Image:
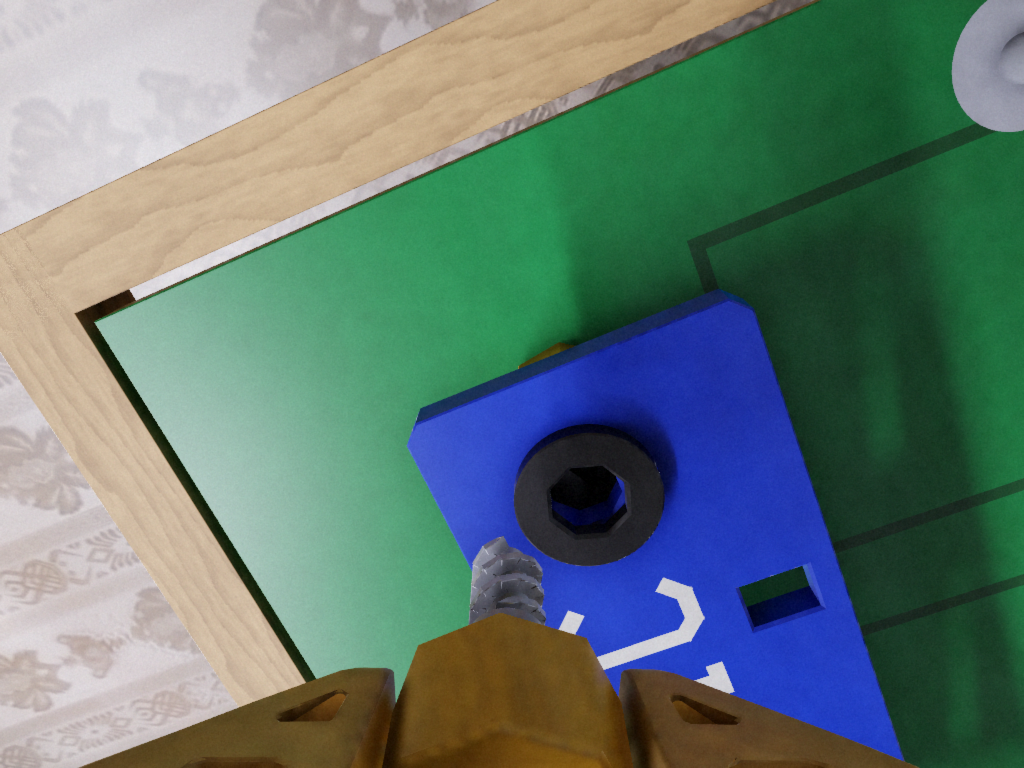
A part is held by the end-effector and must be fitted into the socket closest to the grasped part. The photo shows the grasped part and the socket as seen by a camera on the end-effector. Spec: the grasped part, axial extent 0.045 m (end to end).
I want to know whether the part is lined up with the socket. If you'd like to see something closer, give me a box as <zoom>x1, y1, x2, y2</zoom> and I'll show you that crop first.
<zoom>290, 318, 740, 768</zoom>
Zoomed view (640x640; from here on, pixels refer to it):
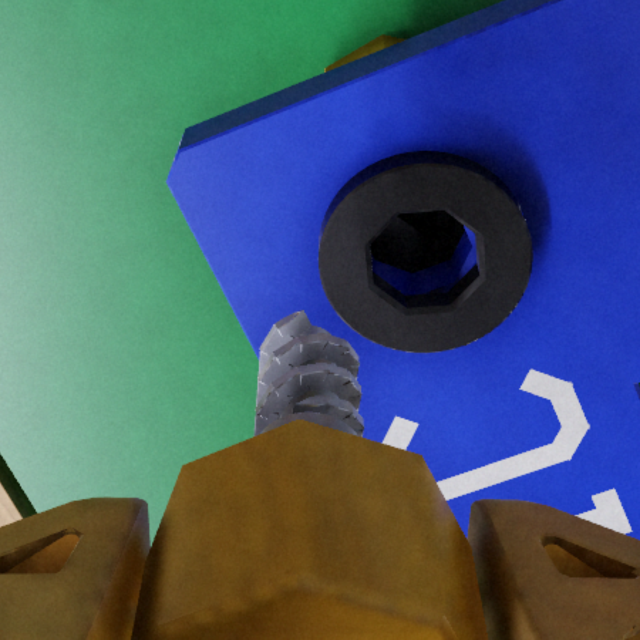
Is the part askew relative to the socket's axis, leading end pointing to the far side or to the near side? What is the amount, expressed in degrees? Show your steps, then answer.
Leading end at (308, 348)
30 mm back along its center line: (308, 565)
If it were straight, that would be at (302, 562)
The difference has a component of 3.3 px to the far side
At about 10.12 px/mm, that's 3.3 / 10.12 = 0.3 mm
Its back end leans asin(0.3 / 30) = 1° that way, so its leading end points to the near side
Answer: 1° to the near side
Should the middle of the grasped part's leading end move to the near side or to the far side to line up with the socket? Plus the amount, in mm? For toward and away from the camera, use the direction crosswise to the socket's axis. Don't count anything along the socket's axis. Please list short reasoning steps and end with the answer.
Leading end at (308, 348), socket at (425, 262)
Gap along the axis ≈ 10.9 mm
Pushed straight in, it lands at (310, 294)
Its miss has a component of 25.1 px to the far side
Scale that way ≈ 7.84 px/mm
Offset = 25.1 / 7.84 = 3.2 mm
Answer: 3.2 mm to the near side
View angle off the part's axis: 34°
